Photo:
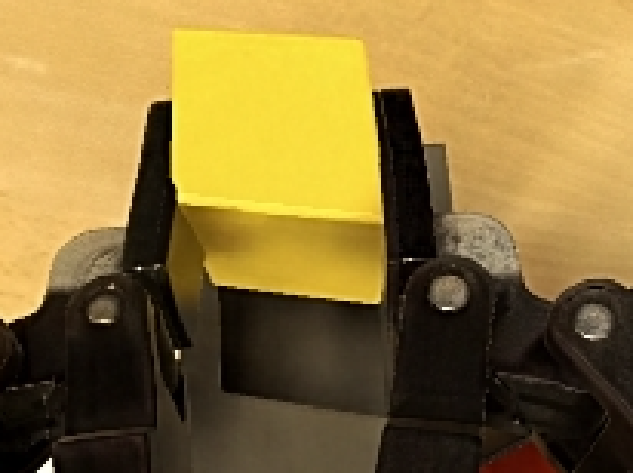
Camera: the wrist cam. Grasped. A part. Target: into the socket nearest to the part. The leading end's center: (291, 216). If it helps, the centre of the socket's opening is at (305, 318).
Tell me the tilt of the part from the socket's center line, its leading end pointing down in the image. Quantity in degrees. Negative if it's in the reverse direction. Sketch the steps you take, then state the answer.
Leading end at (291, 216)
30 mm back along its center line: (277, 144)
If it were straight, that would be at (300, 159)
The difference has a component of 16.4 px up in the image
At about 5.62 px/mm, that's 16.4 / 5.62 = 2.9 mm
Its back end leans asin(2.9 / 30) = 6° that way, so its leading end points down in the image
Final answer: 6
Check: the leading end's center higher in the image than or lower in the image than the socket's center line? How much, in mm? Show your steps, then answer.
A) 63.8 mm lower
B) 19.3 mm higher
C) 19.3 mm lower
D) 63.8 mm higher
Leading end at (291, 216), socket at (305, 318)
Gap along the axis ≈ 5.7 mm
Pushed straight in, it lands at (290, 225)
Its miss has a component of 93.2 px up in the image
Scale that way ≈ 4.84 px/mm
Offset = 93.2 / 4.84 = 19.3 mm
Final answer: B
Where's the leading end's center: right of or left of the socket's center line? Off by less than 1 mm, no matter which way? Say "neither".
left
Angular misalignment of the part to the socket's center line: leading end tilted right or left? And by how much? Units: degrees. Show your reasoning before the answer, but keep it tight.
Leading end at (291, 216)
30 mm back along its center line: (277, 144)
If it were straight, that would be at (300, 159)
The difference has a component of 22.4 px left
At about 6.06 px/mm, that's 22.4 / 6.06 = 3.7 mm
Its back end leans asin(3.7 / 30) = 7° that way, so its leading end points right
Final answer: right, 7°
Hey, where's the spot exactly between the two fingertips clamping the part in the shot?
(284, 133)
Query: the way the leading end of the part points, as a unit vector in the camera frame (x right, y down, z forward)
[0.19, 0.49, 0.85]
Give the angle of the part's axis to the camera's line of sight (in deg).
24°
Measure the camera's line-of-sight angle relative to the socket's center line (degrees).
12°
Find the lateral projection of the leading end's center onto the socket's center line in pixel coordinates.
(308, 312)
